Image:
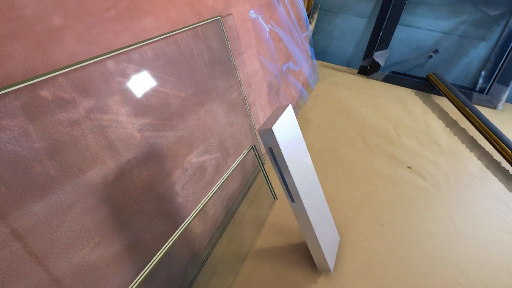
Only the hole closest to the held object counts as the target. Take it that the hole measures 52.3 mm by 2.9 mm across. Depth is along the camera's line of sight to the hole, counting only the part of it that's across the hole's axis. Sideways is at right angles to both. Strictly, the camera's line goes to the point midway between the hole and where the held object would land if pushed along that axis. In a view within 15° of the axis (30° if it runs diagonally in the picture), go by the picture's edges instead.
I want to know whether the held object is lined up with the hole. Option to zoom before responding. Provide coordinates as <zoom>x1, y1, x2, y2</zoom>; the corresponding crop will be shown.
<zoom>140, 48, 380, 288</zoom>
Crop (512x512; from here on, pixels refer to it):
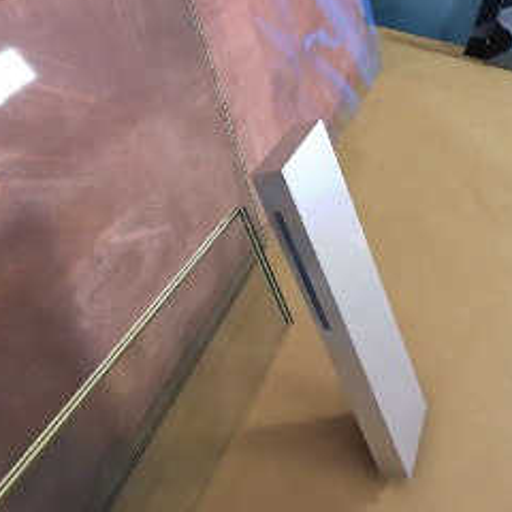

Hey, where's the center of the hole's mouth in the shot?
(303, 273)

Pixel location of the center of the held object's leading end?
(268, 265)

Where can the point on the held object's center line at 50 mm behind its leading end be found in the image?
(200, 370)

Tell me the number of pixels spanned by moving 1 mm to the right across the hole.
2.9

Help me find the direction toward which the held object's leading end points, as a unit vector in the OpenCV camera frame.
[0.41, -0.51, 0.75]

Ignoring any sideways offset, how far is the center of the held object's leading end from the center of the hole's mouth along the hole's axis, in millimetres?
3.6 mm

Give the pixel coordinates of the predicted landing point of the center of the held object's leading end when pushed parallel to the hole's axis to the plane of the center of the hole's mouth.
(272, 259)

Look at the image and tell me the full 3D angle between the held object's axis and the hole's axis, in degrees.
1.0°
